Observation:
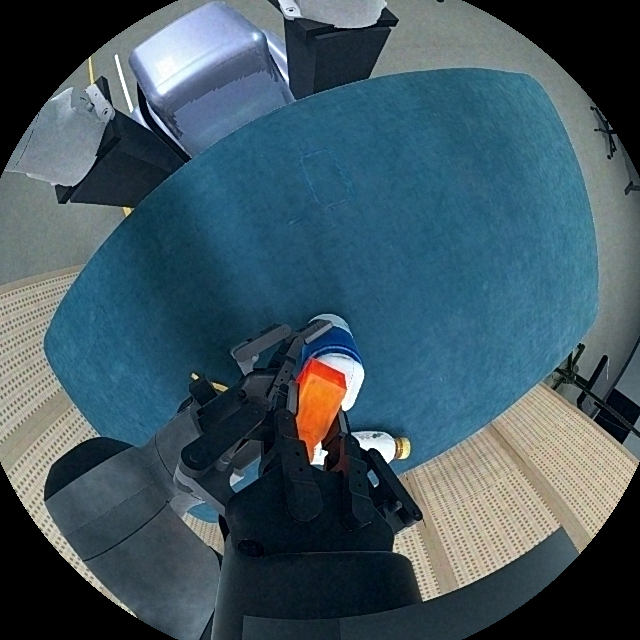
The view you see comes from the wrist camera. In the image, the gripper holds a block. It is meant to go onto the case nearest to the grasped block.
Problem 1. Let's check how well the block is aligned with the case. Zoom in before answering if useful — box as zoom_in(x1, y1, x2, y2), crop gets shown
zoom_in(240, 320, 390, 470)
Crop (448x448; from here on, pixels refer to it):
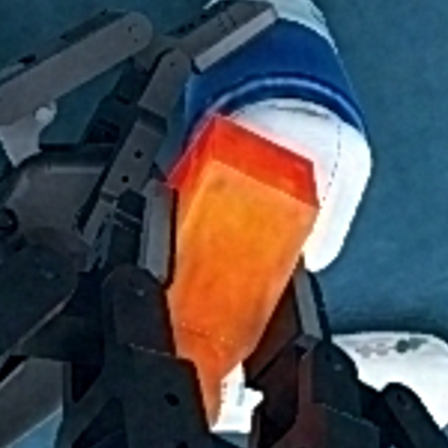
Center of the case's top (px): x=288, y=214
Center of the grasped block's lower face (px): x=205, y=216
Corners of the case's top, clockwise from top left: x=250, y=144, x=365, y=164, x=322, y=274, x=215, y=259
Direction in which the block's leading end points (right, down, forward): [-0.01, -0.39, 0.92]
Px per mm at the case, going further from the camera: 2.8
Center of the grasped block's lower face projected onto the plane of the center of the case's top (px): x=204, y=194
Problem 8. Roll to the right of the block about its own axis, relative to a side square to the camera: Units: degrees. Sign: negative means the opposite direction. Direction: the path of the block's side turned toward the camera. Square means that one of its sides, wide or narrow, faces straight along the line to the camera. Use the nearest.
+28
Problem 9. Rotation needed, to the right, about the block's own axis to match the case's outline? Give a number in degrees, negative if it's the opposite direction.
-17
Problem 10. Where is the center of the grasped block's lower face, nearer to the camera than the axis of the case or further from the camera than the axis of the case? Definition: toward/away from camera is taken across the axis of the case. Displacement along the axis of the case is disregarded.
Nearer
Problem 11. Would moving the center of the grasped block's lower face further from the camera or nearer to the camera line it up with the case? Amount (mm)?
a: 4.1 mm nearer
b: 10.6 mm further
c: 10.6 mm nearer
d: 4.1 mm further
b
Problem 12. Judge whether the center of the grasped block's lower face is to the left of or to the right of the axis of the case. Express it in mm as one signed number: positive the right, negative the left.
-23.3
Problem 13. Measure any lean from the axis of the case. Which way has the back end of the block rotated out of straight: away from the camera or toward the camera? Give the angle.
Away from the camera, 5°
